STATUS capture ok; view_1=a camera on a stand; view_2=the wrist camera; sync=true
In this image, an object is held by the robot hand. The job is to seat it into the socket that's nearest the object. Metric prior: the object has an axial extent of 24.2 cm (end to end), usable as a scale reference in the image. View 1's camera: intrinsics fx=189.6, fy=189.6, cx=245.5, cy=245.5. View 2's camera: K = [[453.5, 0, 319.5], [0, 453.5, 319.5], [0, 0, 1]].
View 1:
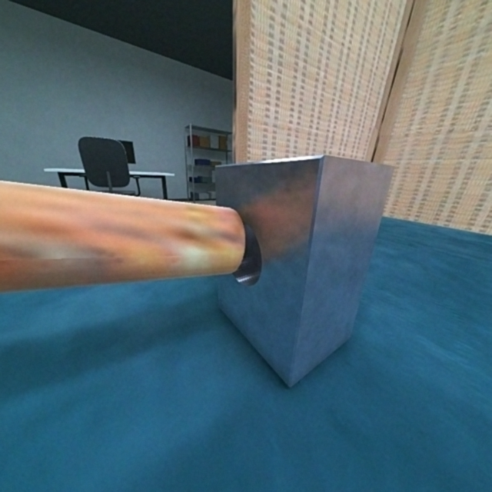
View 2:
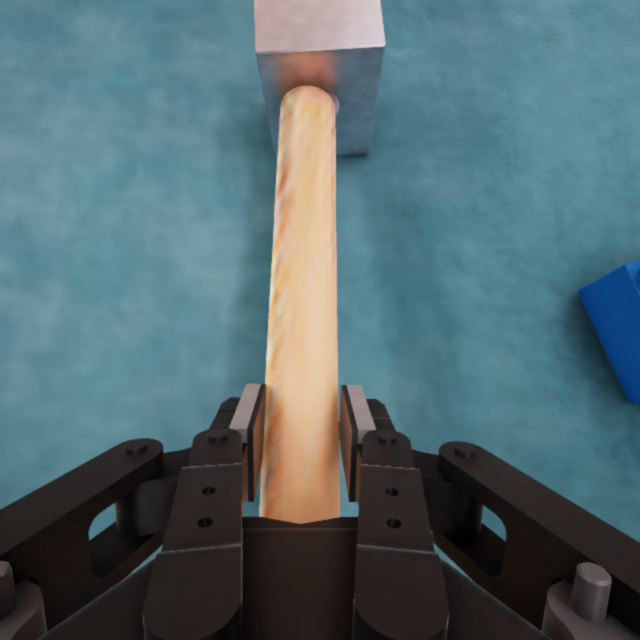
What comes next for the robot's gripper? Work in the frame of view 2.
Swing the object's tail end 4° to the right and 9° further from the camera, pivoting on its leading end. Move the object 0.0016 m to the right and 0.0058 m further from the camera. Then guide it straight in.
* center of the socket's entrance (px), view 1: [240, 253]
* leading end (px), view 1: [229, 241]
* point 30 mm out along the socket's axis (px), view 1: [164, 271]
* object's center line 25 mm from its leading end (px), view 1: [161, 240]
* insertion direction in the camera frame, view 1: [0.82, -0.17, 0.55]
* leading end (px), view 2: [307, 107]
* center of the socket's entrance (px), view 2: [311, 108]
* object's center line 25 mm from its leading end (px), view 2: [307, 147]
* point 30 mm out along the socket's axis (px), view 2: [314, 161]
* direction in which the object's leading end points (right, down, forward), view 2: [0.00, -0.92, 0.40]
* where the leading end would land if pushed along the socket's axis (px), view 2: [307, 100]
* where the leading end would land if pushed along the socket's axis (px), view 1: [238, 239]
